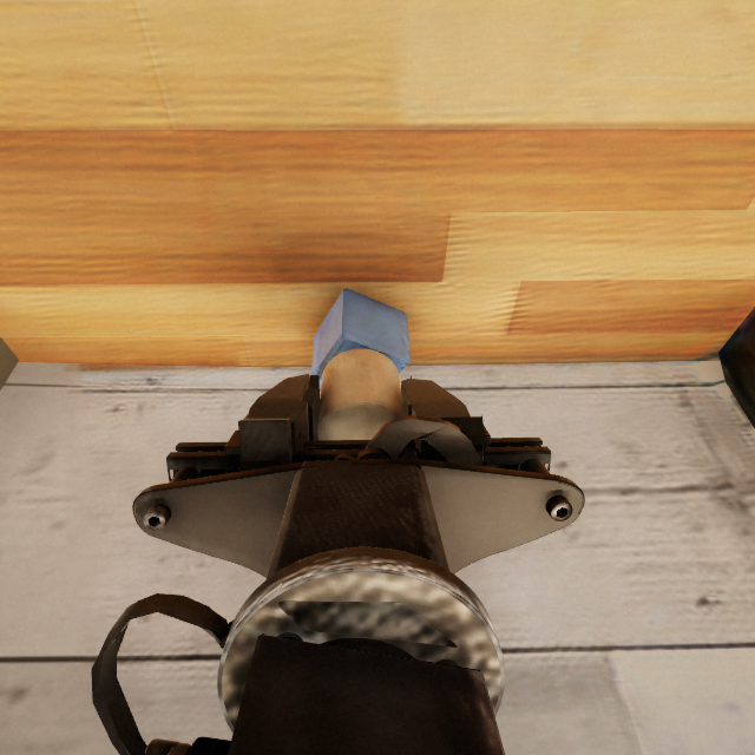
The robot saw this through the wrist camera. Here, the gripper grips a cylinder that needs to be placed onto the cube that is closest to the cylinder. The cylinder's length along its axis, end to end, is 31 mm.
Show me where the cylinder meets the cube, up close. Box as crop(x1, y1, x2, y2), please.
crop(220, 250, 440, 470)
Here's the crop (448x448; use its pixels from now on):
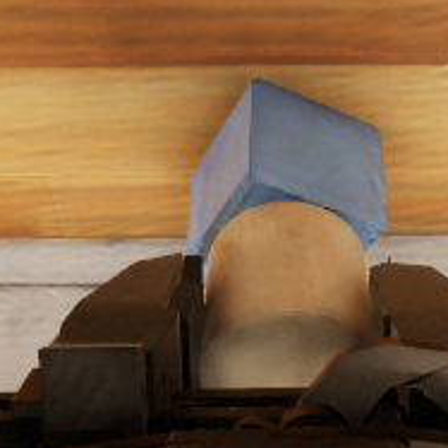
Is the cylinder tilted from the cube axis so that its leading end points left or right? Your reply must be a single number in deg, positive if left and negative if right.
0.4
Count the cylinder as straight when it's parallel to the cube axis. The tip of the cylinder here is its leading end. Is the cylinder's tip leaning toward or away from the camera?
It's leaning away from the camera.
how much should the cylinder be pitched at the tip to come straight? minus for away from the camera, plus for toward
+11.5°
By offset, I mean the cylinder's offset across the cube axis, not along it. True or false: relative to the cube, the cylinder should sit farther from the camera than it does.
True
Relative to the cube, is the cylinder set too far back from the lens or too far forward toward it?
Too far forward toward the lens, 4.8 mm.
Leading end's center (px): [287, 262]
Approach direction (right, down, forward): [-0.02, -0.76, 0.65]
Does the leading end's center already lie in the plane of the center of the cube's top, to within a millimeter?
No
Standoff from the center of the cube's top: 7.1 mm
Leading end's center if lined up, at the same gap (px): [285, 279]
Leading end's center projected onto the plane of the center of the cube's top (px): [287, 234]
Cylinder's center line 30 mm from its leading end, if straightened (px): [286, 401]
